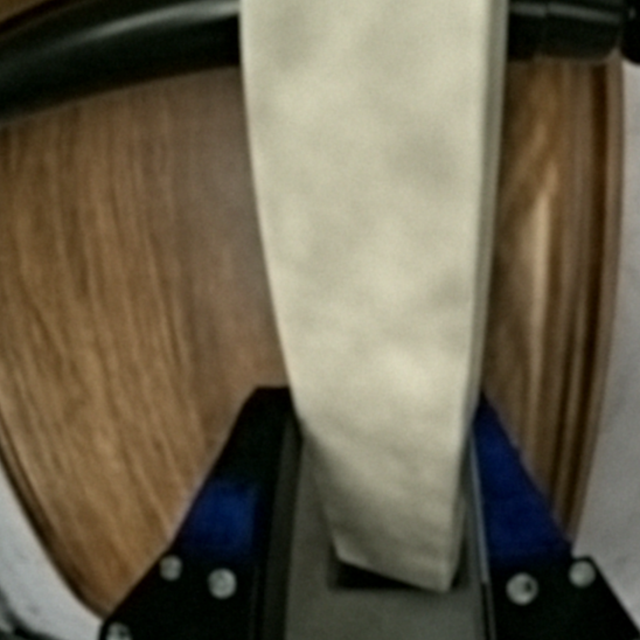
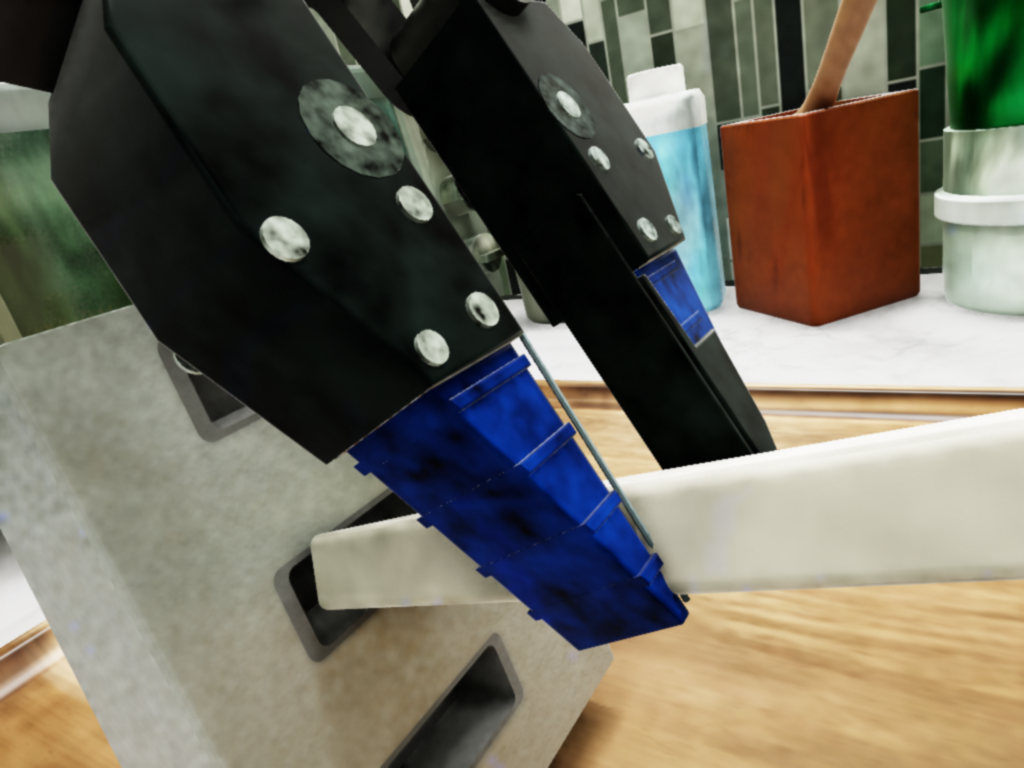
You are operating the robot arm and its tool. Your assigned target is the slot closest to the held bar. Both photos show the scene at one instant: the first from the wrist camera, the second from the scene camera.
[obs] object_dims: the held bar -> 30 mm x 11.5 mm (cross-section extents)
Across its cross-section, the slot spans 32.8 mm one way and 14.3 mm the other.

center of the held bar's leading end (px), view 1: (398, 560)
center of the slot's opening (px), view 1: (398, 565)
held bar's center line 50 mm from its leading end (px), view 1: (386, 441)
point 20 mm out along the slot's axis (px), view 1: (393, 525)
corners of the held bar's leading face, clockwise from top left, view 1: (355, 526), (458, 558), (446, 594), (337, 559)
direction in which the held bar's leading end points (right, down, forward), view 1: [-0.02, 0.85, 0.52]
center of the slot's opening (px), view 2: (375, 553)
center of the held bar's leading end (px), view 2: (386, 554)
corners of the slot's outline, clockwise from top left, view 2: (285, 572), (419, 472), (447, 537), (323, 651)
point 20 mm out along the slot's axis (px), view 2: (460, 550)
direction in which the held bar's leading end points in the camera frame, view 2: [-0.74, 0.23, 0.63]
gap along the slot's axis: 3 mm
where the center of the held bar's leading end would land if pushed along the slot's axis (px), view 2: (375, 554)
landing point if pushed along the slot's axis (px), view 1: (398, 565)

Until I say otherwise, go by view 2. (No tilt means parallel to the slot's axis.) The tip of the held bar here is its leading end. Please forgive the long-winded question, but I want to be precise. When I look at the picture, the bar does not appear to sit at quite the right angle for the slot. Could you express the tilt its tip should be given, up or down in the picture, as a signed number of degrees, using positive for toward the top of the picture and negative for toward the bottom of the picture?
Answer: +3°

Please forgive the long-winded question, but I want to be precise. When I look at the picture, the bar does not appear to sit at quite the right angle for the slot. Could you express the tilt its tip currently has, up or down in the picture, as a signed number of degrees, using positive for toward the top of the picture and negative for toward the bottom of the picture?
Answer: -3°

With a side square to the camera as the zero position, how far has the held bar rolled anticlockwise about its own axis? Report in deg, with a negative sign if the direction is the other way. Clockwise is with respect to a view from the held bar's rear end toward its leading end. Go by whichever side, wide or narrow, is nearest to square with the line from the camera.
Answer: +6

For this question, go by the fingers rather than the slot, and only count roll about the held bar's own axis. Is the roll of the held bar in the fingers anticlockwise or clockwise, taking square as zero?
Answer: clockwise

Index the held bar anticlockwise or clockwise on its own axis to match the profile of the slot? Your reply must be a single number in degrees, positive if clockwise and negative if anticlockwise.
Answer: -22

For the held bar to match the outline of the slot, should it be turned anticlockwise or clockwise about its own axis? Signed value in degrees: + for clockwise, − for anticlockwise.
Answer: -22

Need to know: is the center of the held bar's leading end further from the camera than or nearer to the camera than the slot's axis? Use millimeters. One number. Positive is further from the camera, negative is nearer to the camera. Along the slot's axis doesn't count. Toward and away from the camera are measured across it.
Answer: 0

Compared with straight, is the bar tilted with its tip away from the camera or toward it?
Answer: It's tilted with its tip away from the camera.
